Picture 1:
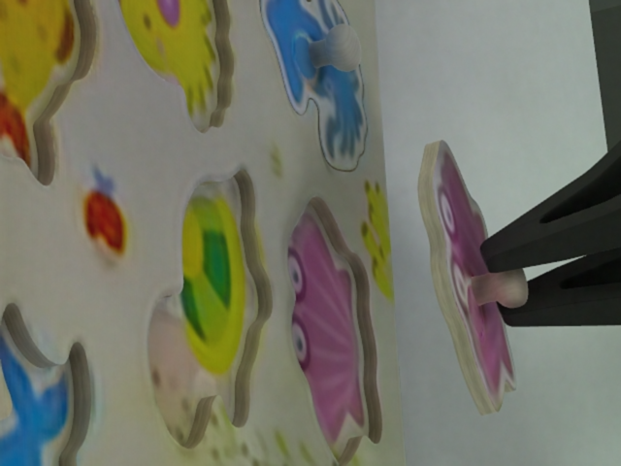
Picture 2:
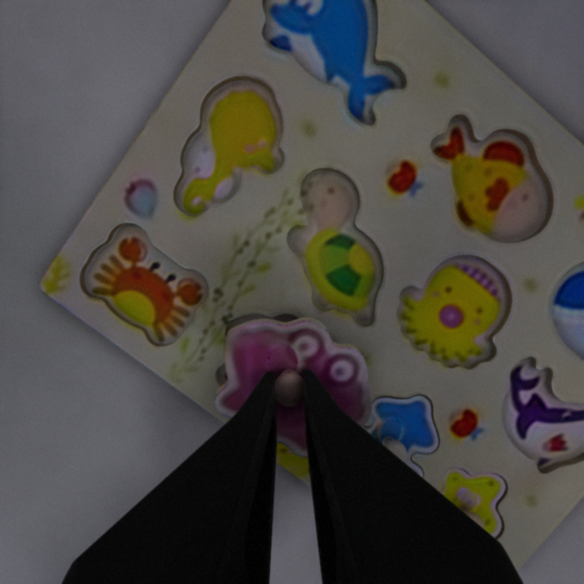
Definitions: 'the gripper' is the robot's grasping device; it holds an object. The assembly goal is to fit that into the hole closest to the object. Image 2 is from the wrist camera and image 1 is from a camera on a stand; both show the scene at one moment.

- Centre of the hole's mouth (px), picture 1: (334, 331)
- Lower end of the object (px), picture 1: (459, 280)
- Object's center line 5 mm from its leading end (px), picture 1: (479, 275)
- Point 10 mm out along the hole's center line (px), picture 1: (372, 323)
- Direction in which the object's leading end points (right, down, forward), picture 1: [-0.93, 0.25, 0.27]
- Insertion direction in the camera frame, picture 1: [-0.91, 0.20, 0.35]
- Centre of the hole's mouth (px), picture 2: (277, 365)
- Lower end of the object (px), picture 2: (294, 381)
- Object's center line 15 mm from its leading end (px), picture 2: (296, 402)
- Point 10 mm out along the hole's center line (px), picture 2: (276, 372)
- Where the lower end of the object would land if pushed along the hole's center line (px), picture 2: (292, 354)
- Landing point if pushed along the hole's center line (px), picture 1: (317, 310)
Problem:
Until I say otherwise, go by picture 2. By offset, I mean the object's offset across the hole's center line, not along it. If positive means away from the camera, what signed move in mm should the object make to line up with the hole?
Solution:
+6 mm
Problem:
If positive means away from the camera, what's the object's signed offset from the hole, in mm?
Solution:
-6 mm
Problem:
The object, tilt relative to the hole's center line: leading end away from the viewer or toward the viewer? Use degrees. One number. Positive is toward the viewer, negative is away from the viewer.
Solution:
+5
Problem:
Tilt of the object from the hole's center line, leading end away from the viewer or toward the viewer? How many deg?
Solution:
Toward, 5°
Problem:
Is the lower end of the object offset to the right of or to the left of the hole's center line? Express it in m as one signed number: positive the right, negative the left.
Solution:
+0.008
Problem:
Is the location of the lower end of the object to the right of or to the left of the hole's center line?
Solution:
Right
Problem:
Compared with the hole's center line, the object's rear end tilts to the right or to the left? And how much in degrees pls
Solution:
Right, 1°
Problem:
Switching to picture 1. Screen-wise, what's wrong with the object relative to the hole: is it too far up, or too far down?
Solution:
It's too far up on the screen.
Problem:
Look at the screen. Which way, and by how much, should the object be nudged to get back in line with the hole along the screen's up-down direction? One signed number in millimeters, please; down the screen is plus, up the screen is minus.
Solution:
+6 mm
